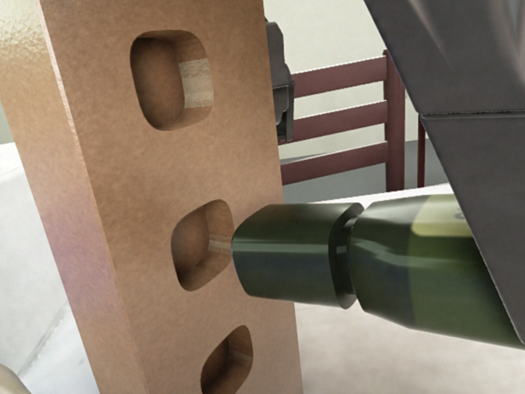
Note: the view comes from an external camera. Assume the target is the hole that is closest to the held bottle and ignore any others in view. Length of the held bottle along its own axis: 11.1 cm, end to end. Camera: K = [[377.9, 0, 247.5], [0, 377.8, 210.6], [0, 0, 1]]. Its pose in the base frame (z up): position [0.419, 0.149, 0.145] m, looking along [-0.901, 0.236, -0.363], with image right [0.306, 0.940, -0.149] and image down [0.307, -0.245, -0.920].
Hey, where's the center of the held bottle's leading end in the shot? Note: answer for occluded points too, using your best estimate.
(258, 248)

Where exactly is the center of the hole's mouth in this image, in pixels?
(206, 244)

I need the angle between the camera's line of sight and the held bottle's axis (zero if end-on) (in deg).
53.1

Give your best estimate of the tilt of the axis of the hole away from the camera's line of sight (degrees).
49.6

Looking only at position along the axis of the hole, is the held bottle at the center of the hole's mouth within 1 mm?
no

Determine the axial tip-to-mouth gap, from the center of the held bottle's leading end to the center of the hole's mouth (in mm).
17.8

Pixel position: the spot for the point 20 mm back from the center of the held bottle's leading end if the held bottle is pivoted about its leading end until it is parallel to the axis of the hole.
(333, 261)

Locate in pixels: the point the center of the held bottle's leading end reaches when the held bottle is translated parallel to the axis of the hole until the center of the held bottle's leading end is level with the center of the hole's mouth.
(205, 238)

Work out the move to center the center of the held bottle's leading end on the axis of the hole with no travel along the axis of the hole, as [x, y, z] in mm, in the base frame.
[0.0, 0.0, -1.8]

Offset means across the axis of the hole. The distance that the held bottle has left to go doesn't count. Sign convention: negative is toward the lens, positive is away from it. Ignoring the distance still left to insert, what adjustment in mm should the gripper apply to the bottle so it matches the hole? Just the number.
1.0

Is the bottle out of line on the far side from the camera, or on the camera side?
On the camera side, 1.0 mm.

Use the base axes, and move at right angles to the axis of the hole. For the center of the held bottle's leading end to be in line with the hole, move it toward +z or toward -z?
-z

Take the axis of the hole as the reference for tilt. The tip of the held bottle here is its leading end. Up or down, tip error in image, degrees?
Down 5.4°

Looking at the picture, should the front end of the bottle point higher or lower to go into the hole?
higher

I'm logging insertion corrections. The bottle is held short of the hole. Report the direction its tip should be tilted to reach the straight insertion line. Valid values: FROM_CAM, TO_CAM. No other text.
TO_CAM

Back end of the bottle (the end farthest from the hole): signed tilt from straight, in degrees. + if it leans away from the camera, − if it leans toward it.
-4.5°

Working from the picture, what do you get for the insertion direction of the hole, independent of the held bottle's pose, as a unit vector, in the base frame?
[-0.80, -0.61, 0.00]

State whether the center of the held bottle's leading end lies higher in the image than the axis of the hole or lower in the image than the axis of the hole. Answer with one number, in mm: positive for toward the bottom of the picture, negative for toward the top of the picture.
-1.5

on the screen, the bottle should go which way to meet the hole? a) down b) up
a
